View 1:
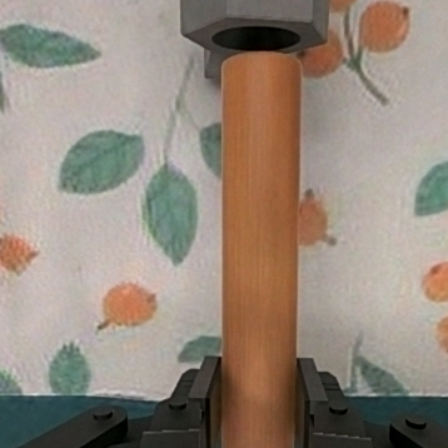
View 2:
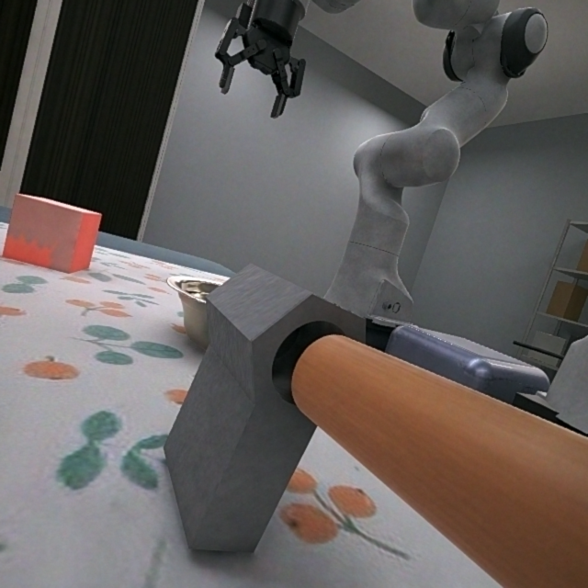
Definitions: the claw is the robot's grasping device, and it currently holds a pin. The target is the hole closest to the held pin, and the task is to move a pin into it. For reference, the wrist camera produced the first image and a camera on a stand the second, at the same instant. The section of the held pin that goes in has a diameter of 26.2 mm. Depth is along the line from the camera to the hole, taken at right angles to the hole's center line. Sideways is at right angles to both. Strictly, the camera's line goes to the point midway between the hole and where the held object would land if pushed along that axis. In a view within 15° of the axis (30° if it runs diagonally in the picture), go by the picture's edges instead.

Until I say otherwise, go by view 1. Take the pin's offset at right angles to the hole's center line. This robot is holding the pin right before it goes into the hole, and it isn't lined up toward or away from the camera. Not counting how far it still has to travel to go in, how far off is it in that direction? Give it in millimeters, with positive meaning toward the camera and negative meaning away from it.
-1.0 mm
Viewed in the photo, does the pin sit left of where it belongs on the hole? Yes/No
No
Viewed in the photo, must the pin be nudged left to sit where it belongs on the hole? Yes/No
Yes
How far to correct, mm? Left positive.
1.8 mm
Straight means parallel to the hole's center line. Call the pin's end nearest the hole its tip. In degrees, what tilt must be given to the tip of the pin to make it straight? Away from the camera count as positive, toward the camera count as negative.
-5°
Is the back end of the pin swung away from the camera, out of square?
No
